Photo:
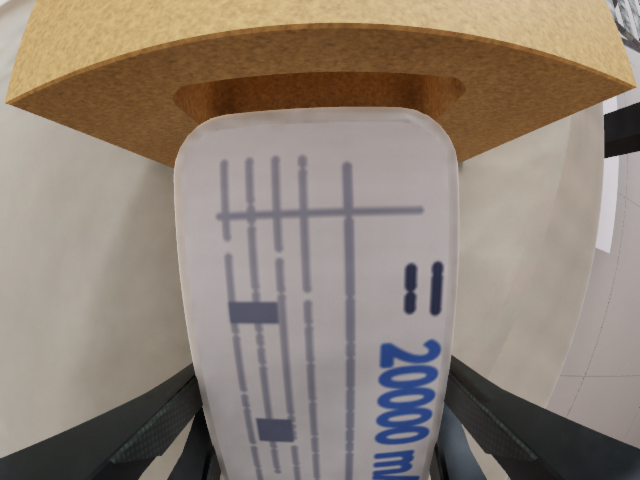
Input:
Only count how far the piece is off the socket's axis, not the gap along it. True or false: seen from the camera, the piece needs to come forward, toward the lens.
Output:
True

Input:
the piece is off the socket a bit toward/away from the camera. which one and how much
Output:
away, 2.8 mm

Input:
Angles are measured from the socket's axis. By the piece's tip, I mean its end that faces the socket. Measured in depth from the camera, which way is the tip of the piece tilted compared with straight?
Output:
Toward the camera

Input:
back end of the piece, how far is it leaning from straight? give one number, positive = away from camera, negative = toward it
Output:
+4°

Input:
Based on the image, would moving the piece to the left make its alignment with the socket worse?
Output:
Yes
